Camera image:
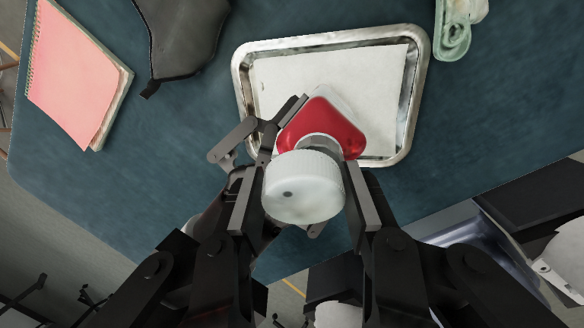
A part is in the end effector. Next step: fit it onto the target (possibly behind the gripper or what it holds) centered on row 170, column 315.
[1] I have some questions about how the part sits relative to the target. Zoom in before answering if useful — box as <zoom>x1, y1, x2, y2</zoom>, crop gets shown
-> <zoom>230, 90, 370, 230</zoom>
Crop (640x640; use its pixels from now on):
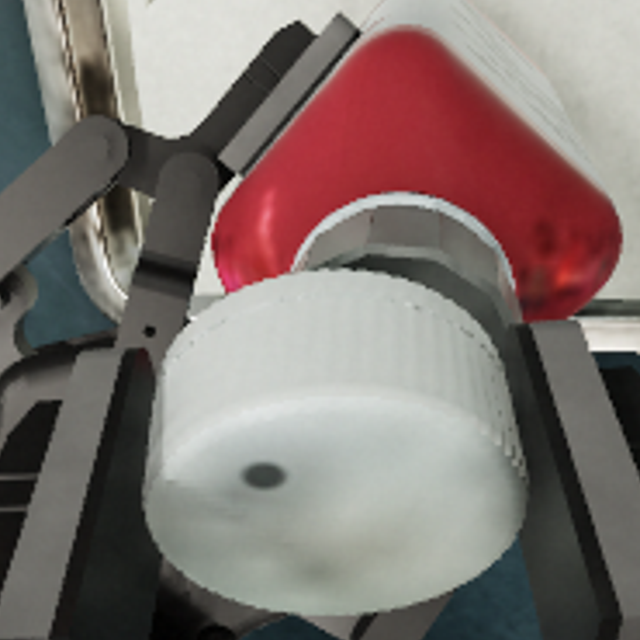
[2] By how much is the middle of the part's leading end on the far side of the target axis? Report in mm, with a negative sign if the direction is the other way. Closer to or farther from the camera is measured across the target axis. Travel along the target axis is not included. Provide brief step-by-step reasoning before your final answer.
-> Leading end at [329, 399], target at [390, 367]
Gap along the axis ≈ 13.8 mm
Pushed straight on, it lands at [342, 345]
Its miss has a component of 11.8 px closer to the camera
Scale that way ≈ 6.61 px/mm
Offset = 11.8 / 6.61 = 1.8 mm
Final answer: -1.8
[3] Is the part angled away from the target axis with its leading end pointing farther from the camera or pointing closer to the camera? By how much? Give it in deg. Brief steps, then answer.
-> Leading end at [329, 399]
10 mm back along its center line: [332, 466]
If it were straight, that would be at [317, 446]
The difference has a component of 20.1 px farther from the camera
At about 7.47 px/mm, that's 20.1 / 7.47 = 2.7 mm
Its tail end leans asin(2.7 / 10) = 16° that way, so its leading end points closer to the camera
Final answer: 16° closer
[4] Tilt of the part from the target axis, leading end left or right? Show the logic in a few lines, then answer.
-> Leading end at [329, 399]
10 mm back along its center line: [332, 466]
If it were straight, that would be at [317, 446]
The difference has a component of 18.6 px right
At about 9.08 px/mm, that's 18.6 / 9.08 = 2.0 mm
Its tail end leans asin(2.0 / 10) = 12° that way, so its leading end points left
Final answer: Left
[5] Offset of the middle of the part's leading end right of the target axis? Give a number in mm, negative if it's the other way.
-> -6.8
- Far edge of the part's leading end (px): [304, 499]
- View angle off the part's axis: 48°
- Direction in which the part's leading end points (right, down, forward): [0.00, -0.70, 0.72]
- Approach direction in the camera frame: [0.18, -0.45, 0.87]
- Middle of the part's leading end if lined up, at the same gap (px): [382, 423]
